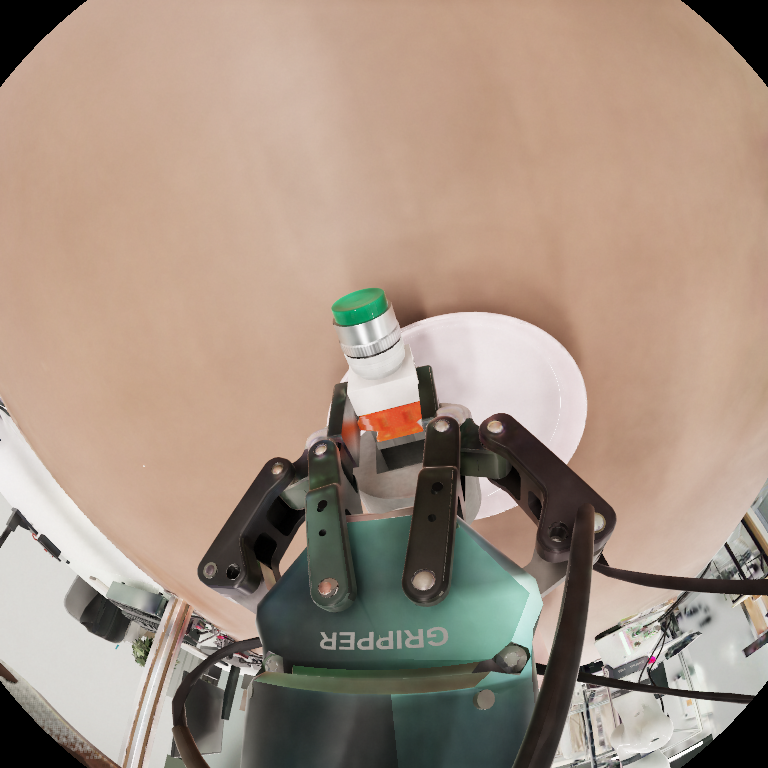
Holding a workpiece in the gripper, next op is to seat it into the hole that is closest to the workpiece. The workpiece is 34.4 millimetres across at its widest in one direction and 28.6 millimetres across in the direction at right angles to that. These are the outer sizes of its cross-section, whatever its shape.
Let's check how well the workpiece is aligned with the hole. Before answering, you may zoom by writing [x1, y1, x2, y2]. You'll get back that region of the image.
[260, 210, 570, 520]
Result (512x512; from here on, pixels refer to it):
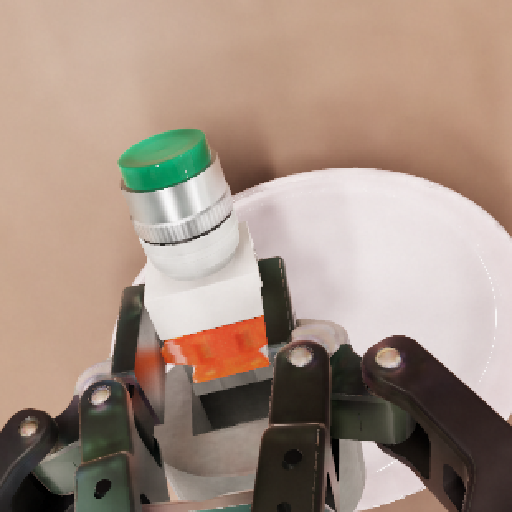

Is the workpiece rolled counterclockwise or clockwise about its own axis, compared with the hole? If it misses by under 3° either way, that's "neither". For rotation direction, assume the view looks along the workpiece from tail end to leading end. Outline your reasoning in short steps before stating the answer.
Across its leading end, its midline runs from [195, 385] to [283, 364]
Matched to the hole, that would run from [195, 386] to [283, 363]
So it's rolled about 1° clockwise
Answer: neither

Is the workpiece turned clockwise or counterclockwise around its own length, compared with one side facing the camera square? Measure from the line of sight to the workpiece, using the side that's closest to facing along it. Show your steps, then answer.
Across its leading end, its midline runs from [195, 385] to [283, 364]
Square to the camera, that would run from [195, 389] to [281, 360]
So it's rolled about 8° clockwise
Answer: Clockwise

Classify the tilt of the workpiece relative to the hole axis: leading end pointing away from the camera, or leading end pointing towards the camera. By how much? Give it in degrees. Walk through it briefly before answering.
Leading end at [239, 375]
50 mm back along its center line: [196, 251]
If it were straight, that would be at [192, 243]
The difference has a component of 7.3 px towards the camera
At about 1.44 px/mm, that's 7.3 / 1.44 = 5.1 mm
Its tail end leans asin(5.1 / 50) = 6° that way, so its leading end points away from the camera
Answer: 6° away

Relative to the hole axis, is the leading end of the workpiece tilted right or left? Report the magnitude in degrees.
0°

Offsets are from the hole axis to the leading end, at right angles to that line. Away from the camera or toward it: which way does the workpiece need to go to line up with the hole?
toward

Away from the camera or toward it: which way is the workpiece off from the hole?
away
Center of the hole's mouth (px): [242, 392]
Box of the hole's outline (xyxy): [190, 351, 302, 436]
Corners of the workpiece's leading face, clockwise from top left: [194, 375], [280, 354], [285, 375], [195, 396]
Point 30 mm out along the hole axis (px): [216, 319]
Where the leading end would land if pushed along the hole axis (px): [241, 382]
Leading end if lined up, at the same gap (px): [240, 384]
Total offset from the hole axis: 4.9 mm
